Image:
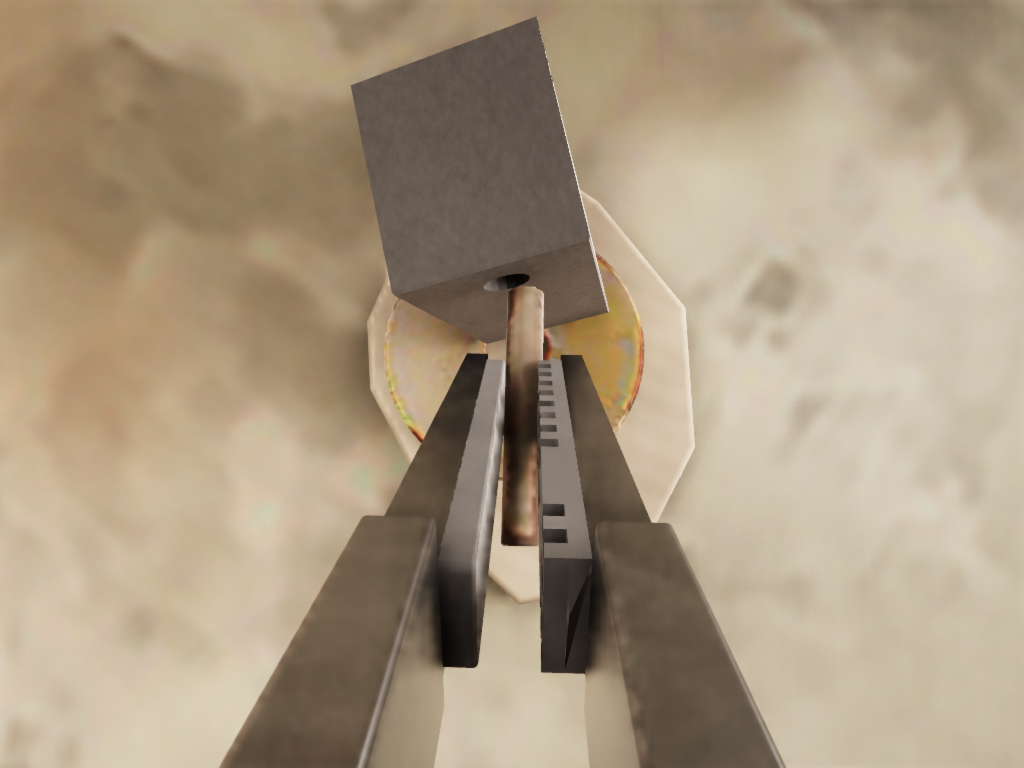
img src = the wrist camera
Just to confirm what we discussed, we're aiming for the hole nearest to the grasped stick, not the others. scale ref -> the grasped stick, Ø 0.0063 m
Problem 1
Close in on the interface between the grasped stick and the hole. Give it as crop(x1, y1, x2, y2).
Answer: crop(390, 190, 640, 440)
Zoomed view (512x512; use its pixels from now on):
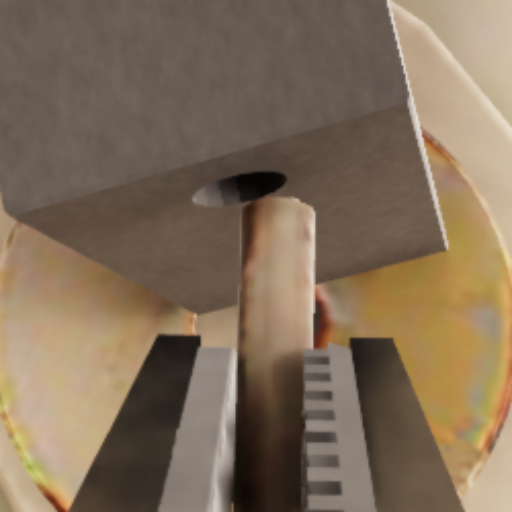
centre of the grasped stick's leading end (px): [277, 209]
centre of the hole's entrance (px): [239, 189]
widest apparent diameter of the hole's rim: 96 px
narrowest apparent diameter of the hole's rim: 28 px
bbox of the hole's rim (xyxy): [192, 171, 286, 206]
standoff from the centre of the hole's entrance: 3.4 mm
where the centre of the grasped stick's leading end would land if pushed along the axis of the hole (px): [269, 173]
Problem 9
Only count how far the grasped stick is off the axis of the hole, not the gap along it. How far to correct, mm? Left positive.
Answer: 2.8 mm
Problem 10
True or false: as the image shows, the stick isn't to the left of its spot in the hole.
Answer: True
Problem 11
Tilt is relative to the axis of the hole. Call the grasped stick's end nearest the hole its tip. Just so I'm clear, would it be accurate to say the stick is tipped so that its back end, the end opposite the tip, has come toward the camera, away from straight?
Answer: Yes
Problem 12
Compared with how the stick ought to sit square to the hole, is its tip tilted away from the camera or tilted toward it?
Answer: Away from the camera
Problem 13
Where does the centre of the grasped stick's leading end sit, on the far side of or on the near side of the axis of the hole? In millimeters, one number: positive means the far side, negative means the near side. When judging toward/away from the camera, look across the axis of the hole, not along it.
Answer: -2.8
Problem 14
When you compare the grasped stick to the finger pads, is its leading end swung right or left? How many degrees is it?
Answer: 0°
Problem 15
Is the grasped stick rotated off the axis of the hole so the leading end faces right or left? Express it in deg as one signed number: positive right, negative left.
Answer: 13
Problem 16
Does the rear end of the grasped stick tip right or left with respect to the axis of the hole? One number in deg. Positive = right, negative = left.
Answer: -13
